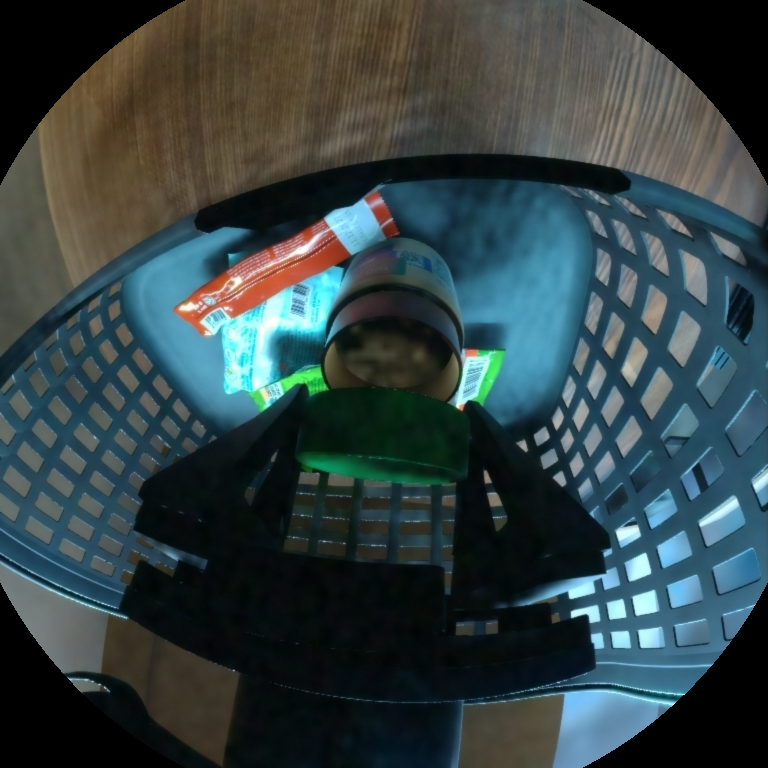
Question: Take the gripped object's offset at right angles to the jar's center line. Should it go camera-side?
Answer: Yes.
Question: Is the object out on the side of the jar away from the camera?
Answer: Yes
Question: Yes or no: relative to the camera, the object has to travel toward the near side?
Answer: Yes
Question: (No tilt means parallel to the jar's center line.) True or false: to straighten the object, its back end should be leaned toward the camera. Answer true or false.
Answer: true
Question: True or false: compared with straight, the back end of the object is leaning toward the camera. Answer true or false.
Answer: false
